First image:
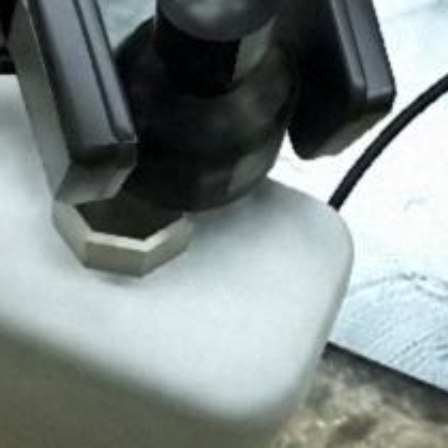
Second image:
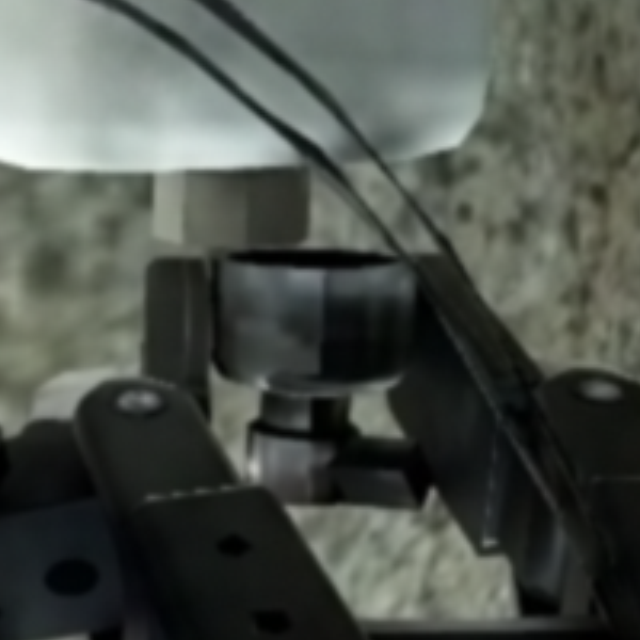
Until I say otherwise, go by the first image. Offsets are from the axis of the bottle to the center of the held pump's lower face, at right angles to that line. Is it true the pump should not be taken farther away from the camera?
Yes
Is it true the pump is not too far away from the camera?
No
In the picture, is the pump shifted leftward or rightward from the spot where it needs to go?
It's shifted rightward.
